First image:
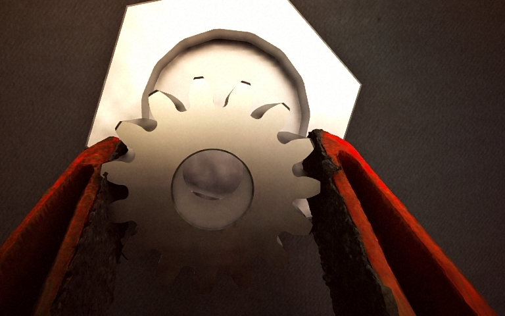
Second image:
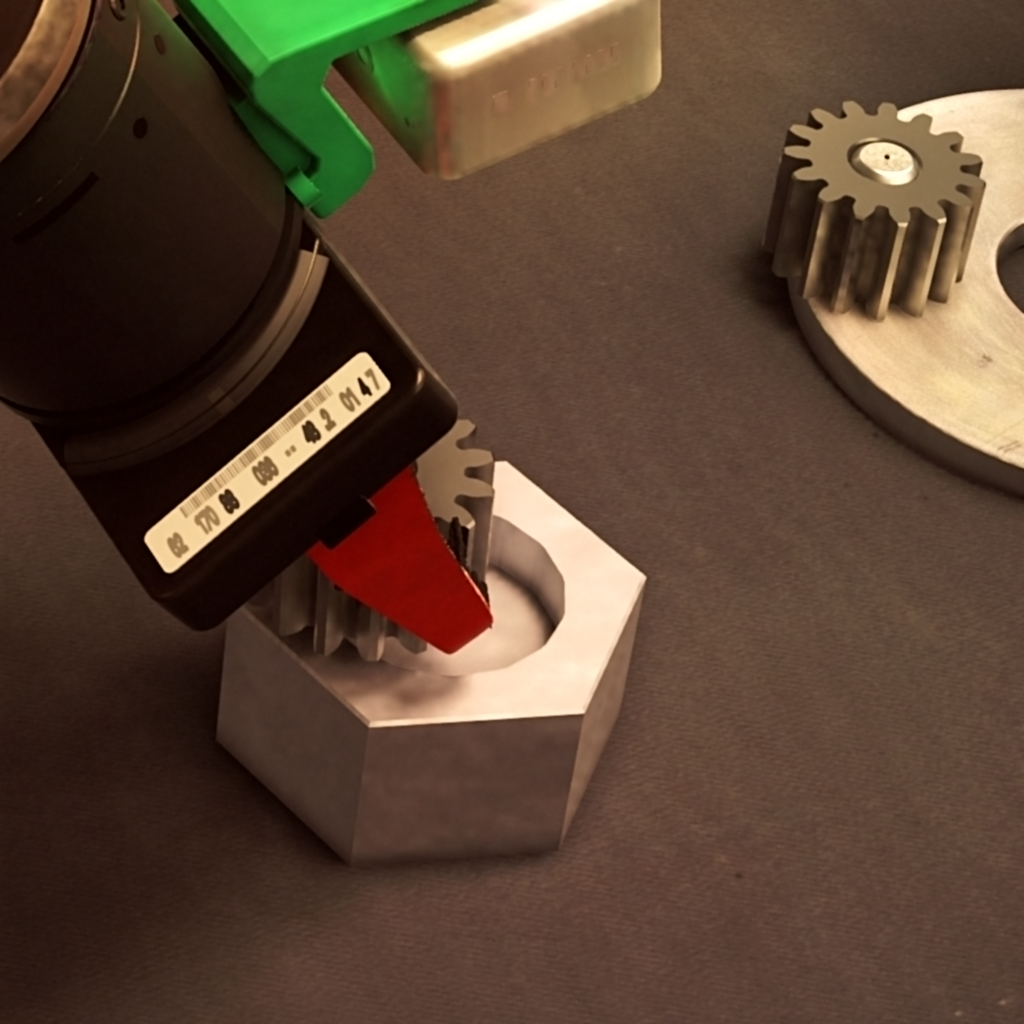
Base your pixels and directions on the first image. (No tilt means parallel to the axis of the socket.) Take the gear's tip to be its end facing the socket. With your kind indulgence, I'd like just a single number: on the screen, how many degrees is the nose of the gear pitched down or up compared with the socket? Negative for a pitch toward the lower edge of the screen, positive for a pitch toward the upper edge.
+3.0°

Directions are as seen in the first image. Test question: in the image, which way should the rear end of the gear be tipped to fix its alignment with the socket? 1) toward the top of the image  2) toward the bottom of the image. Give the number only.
1

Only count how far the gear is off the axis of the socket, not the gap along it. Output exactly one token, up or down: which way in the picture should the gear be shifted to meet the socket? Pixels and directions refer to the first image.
up

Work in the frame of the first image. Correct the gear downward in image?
No

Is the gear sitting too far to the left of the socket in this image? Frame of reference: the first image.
Yes

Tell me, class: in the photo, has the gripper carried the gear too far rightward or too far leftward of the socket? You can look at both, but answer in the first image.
It has carried it too far leftward.

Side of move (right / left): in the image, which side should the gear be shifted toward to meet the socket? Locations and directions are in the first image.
Right
